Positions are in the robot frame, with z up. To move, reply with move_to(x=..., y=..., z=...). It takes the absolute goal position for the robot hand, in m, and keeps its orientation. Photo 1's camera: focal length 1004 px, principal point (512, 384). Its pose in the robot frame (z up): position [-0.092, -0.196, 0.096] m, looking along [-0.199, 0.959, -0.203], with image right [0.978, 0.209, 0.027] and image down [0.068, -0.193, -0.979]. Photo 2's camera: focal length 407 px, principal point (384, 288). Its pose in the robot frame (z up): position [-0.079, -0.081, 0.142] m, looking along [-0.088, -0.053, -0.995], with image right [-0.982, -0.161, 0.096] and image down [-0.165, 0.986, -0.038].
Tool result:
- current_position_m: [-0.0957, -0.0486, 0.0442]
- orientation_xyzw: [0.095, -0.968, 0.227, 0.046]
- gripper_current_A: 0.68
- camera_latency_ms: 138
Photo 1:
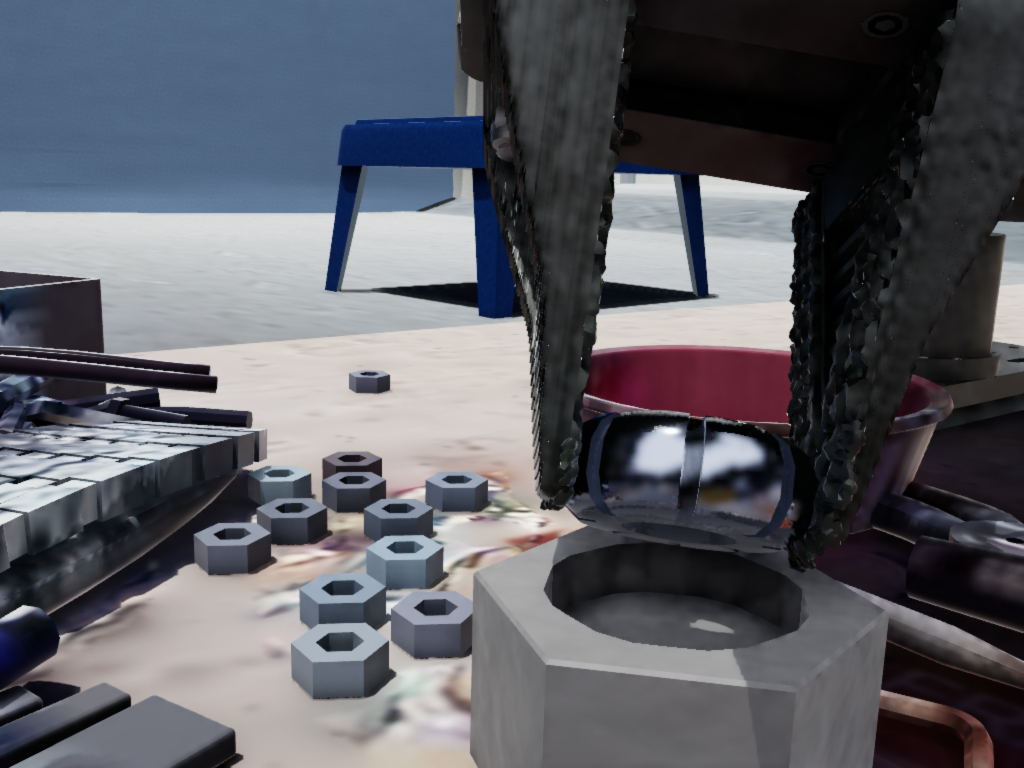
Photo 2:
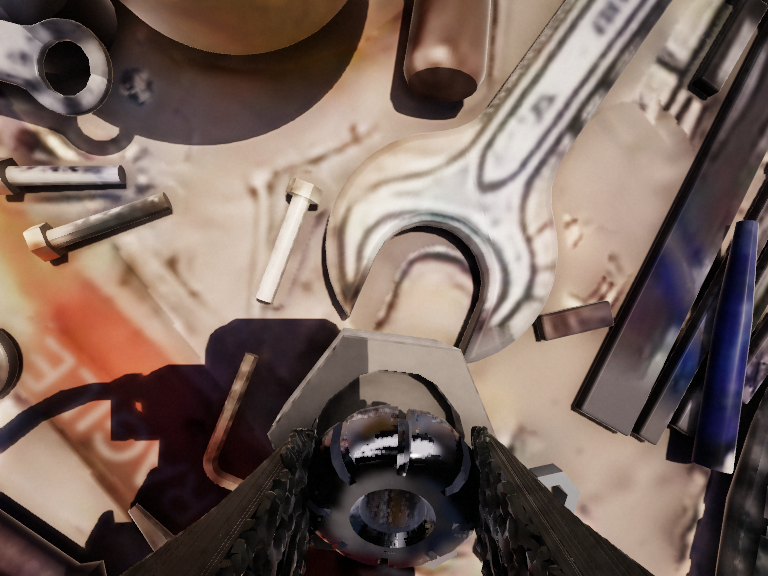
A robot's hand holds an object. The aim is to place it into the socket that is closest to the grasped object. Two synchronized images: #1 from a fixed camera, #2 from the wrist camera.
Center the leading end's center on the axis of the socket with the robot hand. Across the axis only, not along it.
move_to(x=-0.0958, y=-0.0487, z=0.0442)
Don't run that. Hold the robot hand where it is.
move_to(x=-0.0957, y=-0.0486, z=0.0442)
